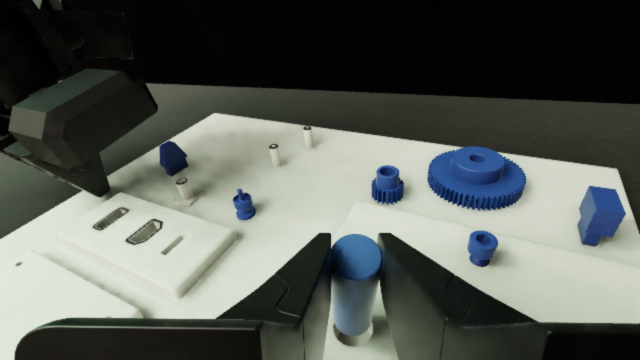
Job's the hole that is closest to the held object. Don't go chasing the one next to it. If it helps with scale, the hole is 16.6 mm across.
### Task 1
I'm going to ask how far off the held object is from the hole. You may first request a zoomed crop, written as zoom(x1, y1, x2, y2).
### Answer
zoom(220, 110, 470, 360)
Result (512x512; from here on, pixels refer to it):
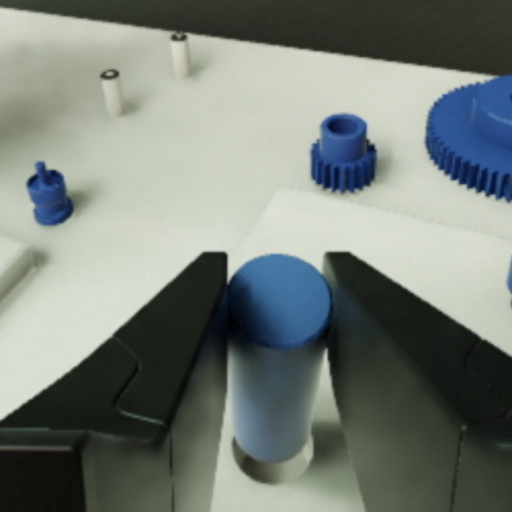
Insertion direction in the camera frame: [0.10, 0.81, 0.57]
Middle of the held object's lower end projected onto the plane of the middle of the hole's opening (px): (272, 451)
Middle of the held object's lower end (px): (270, 422)

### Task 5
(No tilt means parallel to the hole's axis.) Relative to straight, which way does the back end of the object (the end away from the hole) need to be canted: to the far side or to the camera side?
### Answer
Far side

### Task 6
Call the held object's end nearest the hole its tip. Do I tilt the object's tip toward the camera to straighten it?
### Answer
Yes.
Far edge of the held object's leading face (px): (268, 383)
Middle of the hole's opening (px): (272, 444)
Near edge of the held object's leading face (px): (273, 464)
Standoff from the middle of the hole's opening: 10 mm
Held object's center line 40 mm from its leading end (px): (277, 327)

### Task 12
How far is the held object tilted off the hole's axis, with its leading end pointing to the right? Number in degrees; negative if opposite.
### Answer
-3.0

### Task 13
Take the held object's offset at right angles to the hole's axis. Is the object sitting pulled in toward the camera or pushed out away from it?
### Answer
Pulled in toward the camera, 2 mm.

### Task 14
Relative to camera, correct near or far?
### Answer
Far
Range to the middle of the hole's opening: 15.5 cm
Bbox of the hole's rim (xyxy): [232, 408, 312, 484]
